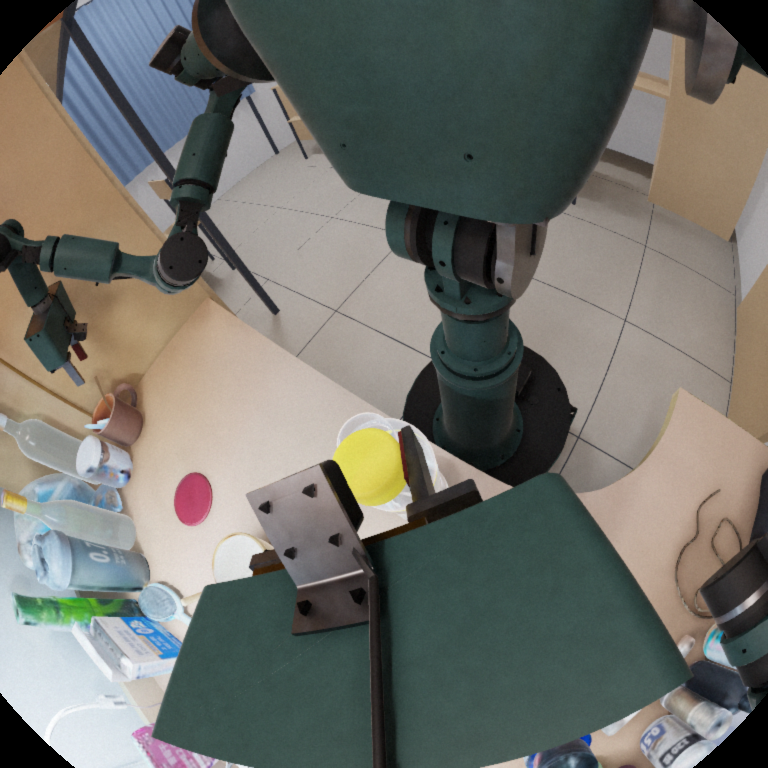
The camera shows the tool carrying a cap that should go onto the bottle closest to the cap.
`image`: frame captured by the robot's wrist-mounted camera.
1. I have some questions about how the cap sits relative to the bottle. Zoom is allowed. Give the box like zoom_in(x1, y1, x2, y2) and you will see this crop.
zoom_in(290, 360, 530, 600)
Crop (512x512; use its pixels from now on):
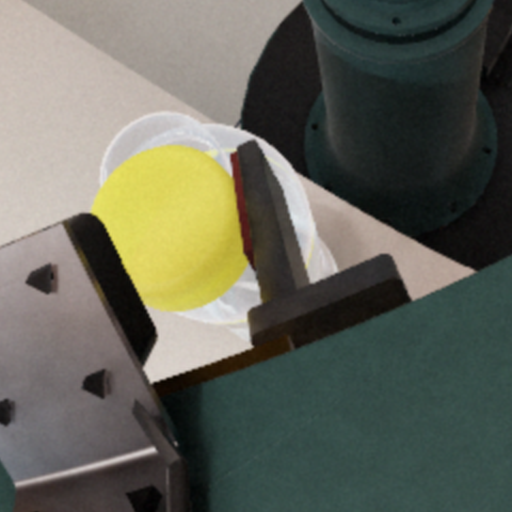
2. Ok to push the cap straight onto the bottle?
Not yet. Swing the cap's back end 7° right and 6° down in the image, pivoting on its leading end. Shift the cap 10 mm left and 23 mm up in the image. Then guide it straight on.
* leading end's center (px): [182, 237]
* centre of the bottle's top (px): [159, 171]
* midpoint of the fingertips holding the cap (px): [170, 208]
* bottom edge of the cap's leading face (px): [178, 312]
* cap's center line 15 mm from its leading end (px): [159, 218]
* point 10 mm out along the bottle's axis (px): [148, 160]
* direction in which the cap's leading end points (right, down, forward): [0.36, 0.53, 0.77]
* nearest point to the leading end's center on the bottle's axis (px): [146, 158]
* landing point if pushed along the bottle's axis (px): [194, 246]
